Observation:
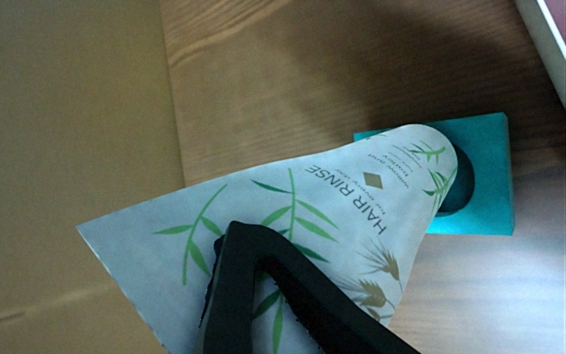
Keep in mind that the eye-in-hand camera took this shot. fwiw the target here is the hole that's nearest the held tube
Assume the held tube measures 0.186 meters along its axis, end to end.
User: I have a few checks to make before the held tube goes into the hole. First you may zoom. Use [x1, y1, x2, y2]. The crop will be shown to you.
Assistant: [230, 0, 550, 320]
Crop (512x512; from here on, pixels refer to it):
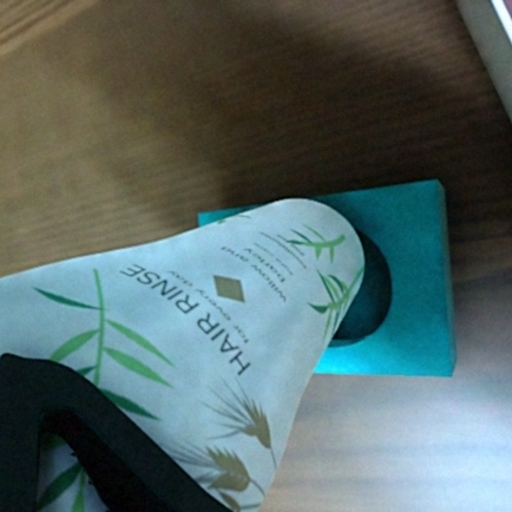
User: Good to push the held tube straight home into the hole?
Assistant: Not yet. Tilt the held tube's tail end 11.4° toward the top of the picture, pivoting on its leading end. Shift the held tube 7.1 mm right and 9.3 mm toward the bottom of the picture. Then slide it straight in.
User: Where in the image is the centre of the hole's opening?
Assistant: (320, 284)
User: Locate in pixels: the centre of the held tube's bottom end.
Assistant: (297, 260)
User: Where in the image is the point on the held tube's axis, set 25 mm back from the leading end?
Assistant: (276, 275)
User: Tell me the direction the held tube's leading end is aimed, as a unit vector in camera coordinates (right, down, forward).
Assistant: [0.59, -0.24, 0.77]
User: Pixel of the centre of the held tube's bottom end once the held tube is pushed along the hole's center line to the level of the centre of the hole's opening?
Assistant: (302, 260)
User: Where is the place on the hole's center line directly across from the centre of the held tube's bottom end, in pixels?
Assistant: (315, 285)
